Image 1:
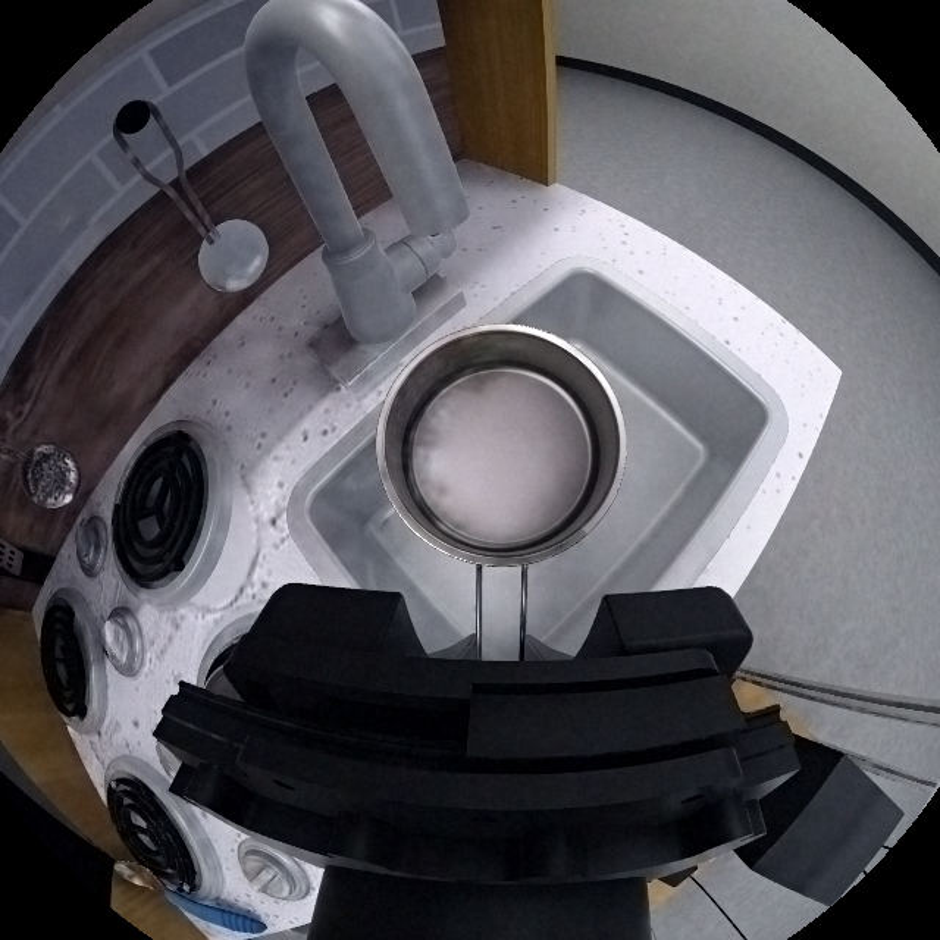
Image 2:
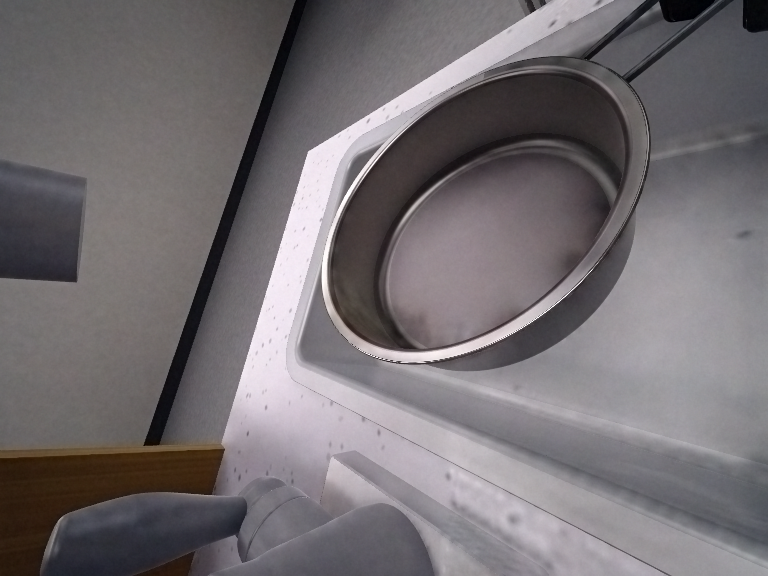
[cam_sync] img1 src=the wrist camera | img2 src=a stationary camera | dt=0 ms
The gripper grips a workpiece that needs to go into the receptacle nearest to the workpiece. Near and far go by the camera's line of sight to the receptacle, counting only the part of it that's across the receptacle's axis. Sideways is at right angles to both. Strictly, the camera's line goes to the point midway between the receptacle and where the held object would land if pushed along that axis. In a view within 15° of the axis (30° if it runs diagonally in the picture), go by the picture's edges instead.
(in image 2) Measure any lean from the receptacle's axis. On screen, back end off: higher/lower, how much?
Higher, 8°
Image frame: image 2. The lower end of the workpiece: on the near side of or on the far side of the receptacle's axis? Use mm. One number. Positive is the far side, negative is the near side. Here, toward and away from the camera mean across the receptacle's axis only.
-28.0
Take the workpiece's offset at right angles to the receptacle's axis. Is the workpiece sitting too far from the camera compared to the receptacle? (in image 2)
No
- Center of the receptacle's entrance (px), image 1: [558, 454]
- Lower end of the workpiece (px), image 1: [501, 453]
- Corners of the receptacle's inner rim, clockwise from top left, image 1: [296, 506], [580, 262], [776, 410], [497, 741]
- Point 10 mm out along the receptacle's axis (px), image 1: [559, 447]
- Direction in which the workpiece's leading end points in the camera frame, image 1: [0.07, 0.19, 0.98]
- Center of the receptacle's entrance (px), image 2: [458, 235]
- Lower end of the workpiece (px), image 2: [477, 248]
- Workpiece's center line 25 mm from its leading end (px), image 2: [441, 207]
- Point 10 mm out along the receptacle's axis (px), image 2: [446, 226]
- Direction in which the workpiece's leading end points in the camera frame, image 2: [0.63, 0.41, 0.66]
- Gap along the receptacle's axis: 19.0 mm
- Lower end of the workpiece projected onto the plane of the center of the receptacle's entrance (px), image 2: [502, 265]
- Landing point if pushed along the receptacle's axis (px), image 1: [503, 466]
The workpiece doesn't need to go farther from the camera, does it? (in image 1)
Yes, it does.
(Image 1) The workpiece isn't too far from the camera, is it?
No, it isn't.
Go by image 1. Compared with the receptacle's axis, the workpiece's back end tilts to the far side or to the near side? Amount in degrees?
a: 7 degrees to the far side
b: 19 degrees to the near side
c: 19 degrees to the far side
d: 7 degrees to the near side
d
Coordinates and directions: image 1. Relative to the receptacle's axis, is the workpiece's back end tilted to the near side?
Yes
